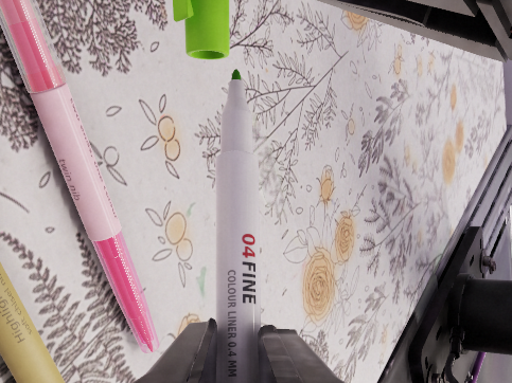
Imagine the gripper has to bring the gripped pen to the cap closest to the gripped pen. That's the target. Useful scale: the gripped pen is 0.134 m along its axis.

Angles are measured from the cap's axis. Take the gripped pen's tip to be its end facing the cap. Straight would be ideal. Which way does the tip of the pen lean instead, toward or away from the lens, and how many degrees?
Away from the lens, 19°
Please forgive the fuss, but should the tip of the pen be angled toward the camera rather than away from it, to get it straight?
Yes
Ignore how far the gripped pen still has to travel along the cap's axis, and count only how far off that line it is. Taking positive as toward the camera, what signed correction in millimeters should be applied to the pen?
-8 mm
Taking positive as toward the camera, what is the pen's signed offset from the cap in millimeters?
+8 mm
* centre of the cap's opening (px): [207, 54]
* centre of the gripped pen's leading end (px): [236, 69]
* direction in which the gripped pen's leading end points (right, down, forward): [-0.02, -0.98, 0.20]
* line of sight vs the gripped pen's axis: 60 degrees
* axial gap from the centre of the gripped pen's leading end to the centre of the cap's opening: 5 mm
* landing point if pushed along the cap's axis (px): [236, 47]
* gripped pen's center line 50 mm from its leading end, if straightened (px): [237, 271]
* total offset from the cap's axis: 11 mm
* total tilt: 19 degrees
